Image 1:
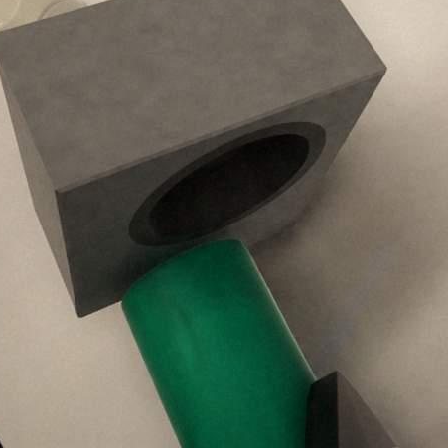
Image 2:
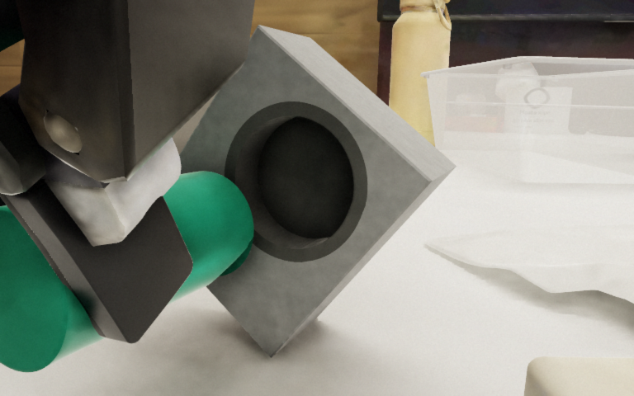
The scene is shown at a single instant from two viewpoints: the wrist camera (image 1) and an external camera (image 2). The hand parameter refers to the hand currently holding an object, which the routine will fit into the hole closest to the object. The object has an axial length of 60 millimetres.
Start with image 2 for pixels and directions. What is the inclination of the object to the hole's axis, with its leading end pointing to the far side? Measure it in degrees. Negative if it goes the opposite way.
1.0

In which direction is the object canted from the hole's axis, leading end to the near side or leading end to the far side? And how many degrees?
Far side, 1.0 degrees

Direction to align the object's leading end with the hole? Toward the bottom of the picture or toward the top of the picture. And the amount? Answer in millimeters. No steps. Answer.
Up, 3.7 mm

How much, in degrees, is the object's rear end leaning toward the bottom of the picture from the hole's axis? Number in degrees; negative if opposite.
-0.7

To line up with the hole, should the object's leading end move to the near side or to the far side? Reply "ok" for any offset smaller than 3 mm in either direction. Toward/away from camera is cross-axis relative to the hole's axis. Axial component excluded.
Near side
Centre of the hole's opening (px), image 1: x=229, y=189
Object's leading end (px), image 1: x=183, y=273
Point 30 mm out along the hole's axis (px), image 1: x=303, y=325
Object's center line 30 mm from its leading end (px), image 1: x=244, y=400
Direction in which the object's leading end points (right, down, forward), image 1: [-0.44, -0.81, 0.39]
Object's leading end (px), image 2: x=209, y=224
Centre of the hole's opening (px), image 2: x=290, y=184
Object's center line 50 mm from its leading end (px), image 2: x=55, y=274
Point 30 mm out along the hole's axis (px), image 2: x=225, y=203
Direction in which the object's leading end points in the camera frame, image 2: [0.42, -0.15, 0.89]
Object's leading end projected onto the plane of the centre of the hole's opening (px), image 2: x=220, y=220
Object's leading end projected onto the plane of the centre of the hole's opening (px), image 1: x=173, y=252

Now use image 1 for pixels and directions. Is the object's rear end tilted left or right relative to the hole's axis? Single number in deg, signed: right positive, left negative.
0.2
